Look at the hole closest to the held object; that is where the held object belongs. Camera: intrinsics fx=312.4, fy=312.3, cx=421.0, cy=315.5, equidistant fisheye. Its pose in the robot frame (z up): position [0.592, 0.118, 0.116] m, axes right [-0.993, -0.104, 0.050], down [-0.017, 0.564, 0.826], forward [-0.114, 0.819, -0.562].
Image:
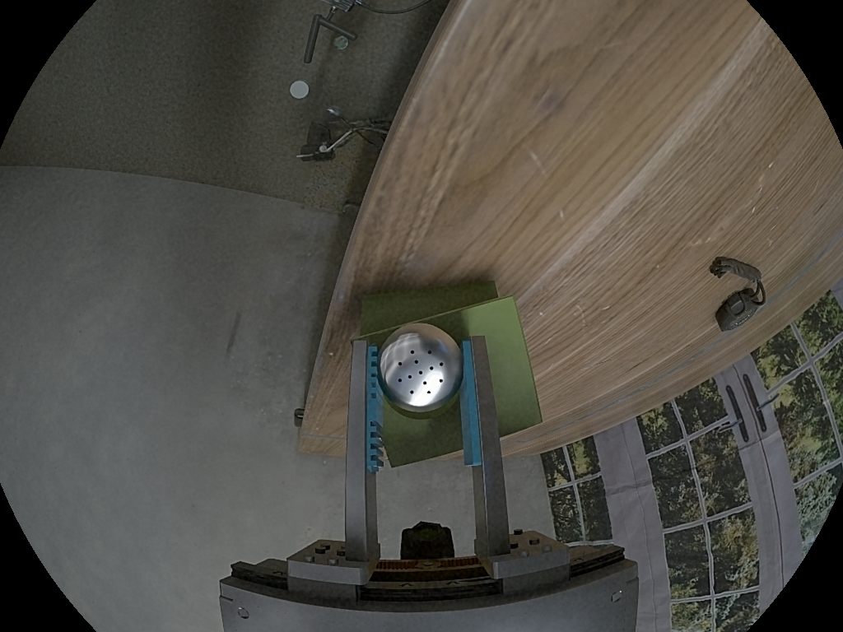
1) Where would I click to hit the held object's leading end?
x=419, y=362
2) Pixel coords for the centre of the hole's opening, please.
x=421, y=381
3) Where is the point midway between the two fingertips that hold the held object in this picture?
x=419, y=351
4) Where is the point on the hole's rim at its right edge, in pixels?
x=461, y=380
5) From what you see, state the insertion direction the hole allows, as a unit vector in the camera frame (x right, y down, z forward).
[-0.03, -0.01, 1.00]
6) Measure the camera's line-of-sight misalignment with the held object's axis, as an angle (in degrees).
10°
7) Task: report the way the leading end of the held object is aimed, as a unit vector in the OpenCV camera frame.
[-0.03, -0.02, 1.00]
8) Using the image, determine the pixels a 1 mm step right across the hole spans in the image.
2.2
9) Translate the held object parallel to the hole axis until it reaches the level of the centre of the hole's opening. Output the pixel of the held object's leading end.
x=418, y=358
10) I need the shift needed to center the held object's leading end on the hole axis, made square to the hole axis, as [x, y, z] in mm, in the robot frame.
[-1.4, 6.0, 8.8]
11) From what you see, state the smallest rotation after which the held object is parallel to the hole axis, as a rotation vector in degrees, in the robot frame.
[1, 0, 0]
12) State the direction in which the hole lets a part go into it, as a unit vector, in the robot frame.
[-0.09, 0.82, -0.57]
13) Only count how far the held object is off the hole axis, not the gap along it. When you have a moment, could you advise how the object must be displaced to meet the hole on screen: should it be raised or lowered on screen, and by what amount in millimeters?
Lowered, 10.7 mm
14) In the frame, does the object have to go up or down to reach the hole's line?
It has to go down in the frame.
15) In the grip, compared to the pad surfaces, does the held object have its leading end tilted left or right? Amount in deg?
Left, 1°
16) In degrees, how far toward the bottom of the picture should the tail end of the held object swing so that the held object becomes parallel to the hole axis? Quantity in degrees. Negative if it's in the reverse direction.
-1
